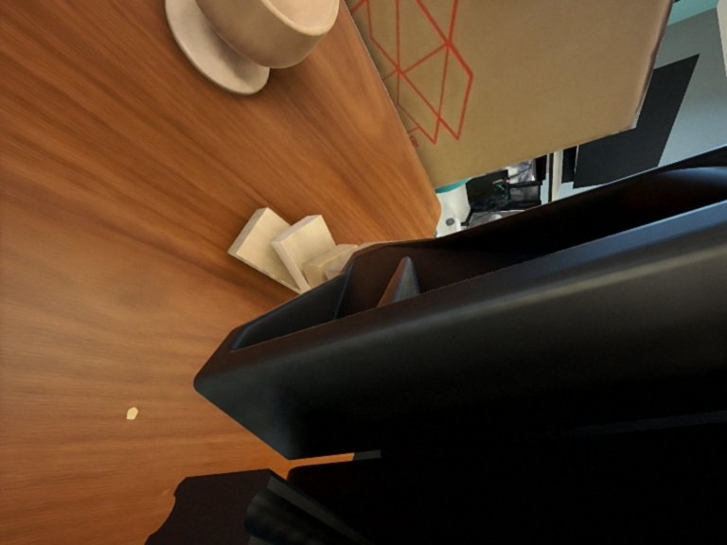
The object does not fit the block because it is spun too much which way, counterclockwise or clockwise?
counterclockwise
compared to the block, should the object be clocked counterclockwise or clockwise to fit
clockwise
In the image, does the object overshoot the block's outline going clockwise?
No.
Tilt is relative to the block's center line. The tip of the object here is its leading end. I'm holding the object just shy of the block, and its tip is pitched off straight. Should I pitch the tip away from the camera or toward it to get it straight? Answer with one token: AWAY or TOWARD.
TOWARD
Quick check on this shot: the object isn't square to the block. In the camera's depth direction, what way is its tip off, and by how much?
Away from the camera, 7°
